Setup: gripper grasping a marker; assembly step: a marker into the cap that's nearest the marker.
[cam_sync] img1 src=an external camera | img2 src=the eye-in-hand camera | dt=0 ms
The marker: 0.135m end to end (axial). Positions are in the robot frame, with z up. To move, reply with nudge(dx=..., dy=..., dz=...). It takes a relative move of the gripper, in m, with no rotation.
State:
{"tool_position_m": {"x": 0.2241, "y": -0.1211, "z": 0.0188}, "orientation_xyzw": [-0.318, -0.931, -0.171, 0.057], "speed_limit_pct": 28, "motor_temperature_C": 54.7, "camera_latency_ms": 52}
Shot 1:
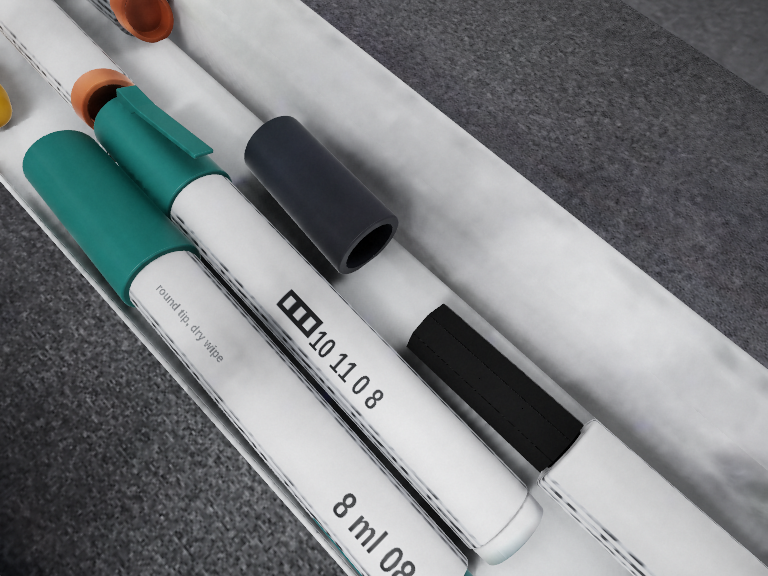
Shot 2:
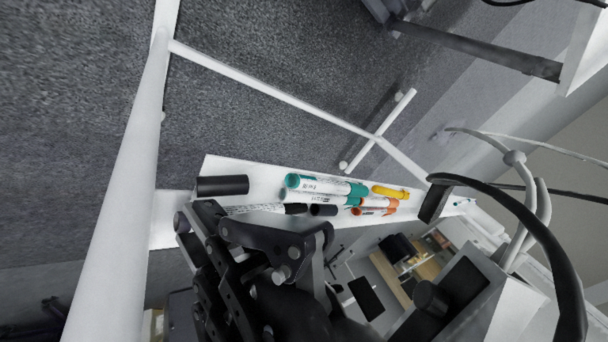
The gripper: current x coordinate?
0.2241 m
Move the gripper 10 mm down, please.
nudge(dx=0.0000, dy=0.0000, dz=-0.0100)
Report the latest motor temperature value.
54.7 C
